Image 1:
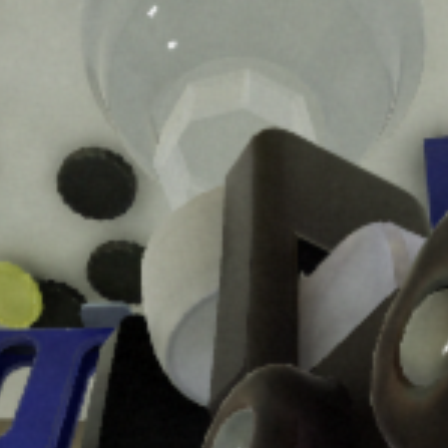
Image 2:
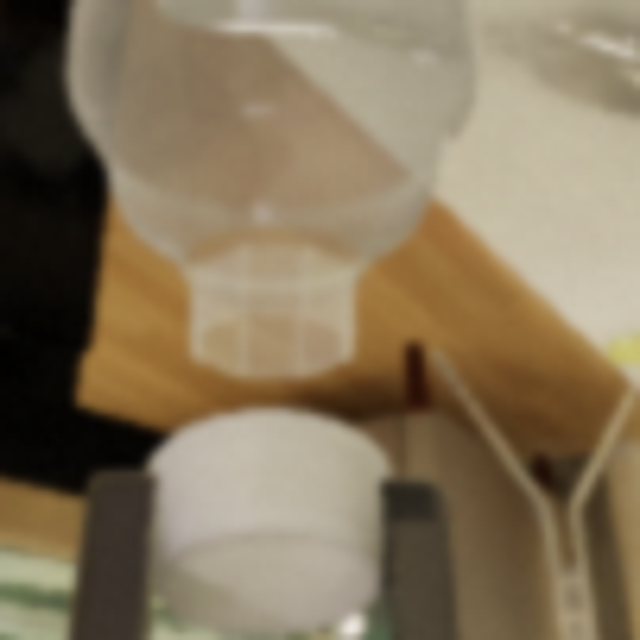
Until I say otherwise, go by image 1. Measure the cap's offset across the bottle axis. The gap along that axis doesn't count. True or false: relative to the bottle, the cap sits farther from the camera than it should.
True
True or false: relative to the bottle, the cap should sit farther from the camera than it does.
False
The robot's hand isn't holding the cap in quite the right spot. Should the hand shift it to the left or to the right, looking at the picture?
It should shift it to the left.
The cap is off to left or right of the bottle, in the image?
Right
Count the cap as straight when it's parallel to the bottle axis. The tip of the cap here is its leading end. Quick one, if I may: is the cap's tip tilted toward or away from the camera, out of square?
Toward
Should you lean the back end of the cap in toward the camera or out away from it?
toward
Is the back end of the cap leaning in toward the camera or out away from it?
away
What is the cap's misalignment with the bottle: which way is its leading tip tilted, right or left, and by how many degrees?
Left, 11.5 degrees
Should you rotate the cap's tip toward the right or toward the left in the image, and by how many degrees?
Toward the right, 11.5°
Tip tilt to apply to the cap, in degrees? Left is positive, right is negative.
-11.5°
